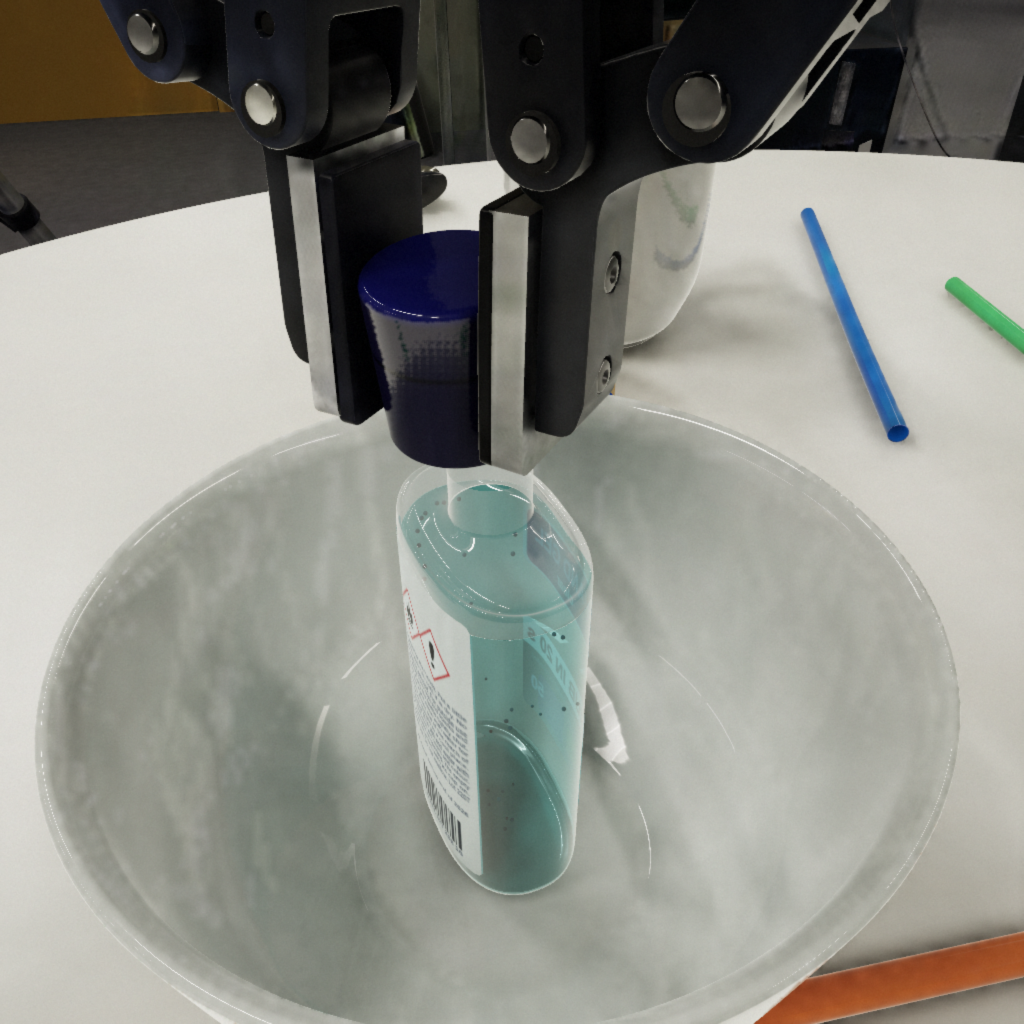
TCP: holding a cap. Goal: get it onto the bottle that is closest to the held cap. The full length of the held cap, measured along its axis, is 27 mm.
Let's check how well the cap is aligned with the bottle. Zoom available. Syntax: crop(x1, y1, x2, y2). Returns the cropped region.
crop(200, 130, 710, 640)
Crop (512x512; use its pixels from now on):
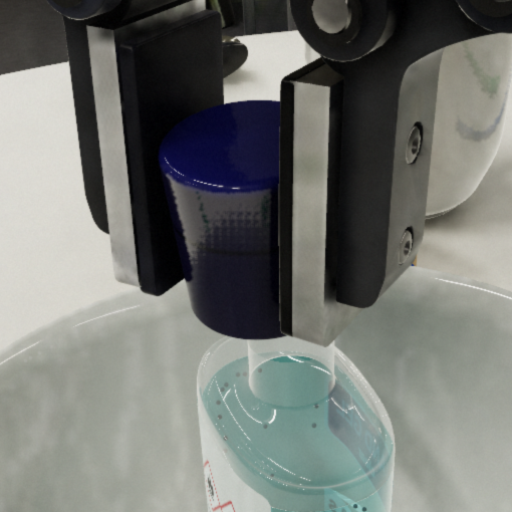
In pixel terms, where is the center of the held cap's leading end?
(265, 291)
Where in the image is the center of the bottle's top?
(290, 380)
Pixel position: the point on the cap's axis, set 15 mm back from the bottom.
(254, 210)
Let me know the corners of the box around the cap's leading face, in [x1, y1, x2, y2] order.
[190, 246, 341, 341]
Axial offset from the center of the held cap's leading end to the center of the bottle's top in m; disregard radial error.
0.0225 m
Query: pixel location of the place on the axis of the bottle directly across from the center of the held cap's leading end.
(287, 269)
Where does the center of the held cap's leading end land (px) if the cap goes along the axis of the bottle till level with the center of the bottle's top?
(270, 403)
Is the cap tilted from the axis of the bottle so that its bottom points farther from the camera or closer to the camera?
farther
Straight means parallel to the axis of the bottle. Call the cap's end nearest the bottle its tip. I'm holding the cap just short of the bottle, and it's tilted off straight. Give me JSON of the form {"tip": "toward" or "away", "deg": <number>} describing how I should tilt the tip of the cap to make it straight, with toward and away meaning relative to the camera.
{"tip": "toward", "deg": 6}
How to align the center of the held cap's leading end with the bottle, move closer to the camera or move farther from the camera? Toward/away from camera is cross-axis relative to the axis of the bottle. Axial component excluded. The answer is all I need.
farther
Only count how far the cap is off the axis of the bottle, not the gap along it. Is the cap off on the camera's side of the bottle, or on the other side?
the camera's side
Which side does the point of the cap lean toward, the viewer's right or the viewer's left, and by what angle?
The viewer's right, 4°
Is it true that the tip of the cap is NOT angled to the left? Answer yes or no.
yes
